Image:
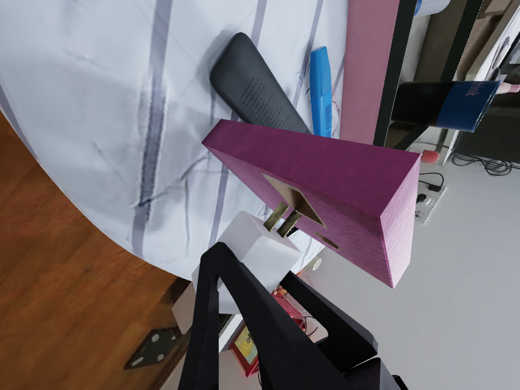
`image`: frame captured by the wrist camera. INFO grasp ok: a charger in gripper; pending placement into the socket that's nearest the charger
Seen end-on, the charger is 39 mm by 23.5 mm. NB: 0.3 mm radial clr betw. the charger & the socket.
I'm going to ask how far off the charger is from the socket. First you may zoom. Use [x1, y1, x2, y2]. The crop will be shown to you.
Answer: [170, 160, 380, 370]
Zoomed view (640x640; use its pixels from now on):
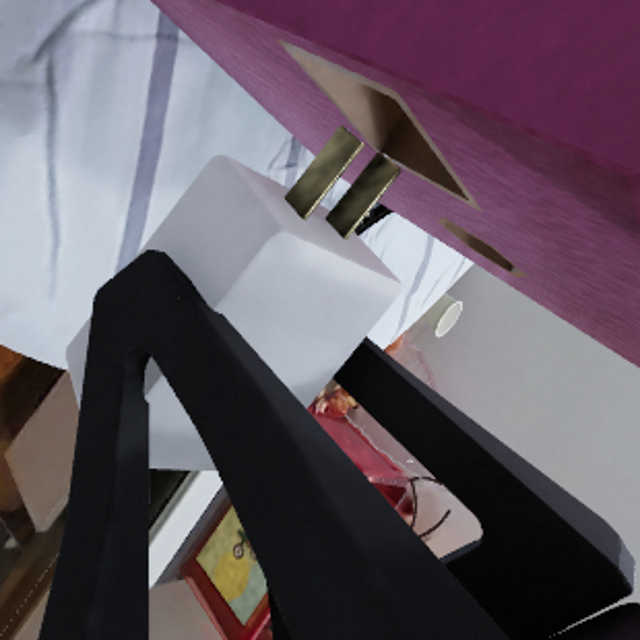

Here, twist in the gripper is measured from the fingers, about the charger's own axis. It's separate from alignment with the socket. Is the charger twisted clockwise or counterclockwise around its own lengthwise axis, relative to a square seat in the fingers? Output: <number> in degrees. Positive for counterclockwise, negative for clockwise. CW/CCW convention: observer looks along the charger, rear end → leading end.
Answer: +14

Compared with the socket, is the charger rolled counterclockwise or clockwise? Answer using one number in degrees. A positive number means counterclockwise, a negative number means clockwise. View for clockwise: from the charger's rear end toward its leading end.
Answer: +5

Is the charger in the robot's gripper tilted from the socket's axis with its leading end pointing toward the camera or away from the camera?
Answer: toward

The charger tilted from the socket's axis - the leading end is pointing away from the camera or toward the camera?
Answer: toward

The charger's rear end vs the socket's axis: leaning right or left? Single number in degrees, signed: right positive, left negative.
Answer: -2

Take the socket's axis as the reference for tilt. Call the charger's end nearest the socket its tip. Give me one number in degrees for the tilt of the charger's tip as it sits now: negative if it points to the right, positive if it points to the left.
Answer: -2°
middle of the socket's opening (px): (385, 130)
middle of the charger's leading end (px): (372, 147)
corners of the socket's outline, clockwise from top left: (291, 51), (395, 98), (470, 202), (379, 151)
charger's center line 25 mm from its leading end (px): (288, 254)
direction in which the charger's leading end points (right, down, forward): [0.61, -0.79, -0.09]
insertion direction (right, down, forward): [0.60, -0.79, 0.12]
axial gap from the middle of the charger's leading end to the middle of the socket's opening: 5 mm
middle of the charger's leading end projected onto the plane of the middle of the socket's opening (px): (386, 128)
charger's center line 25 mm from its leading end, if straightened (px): (289, 262)
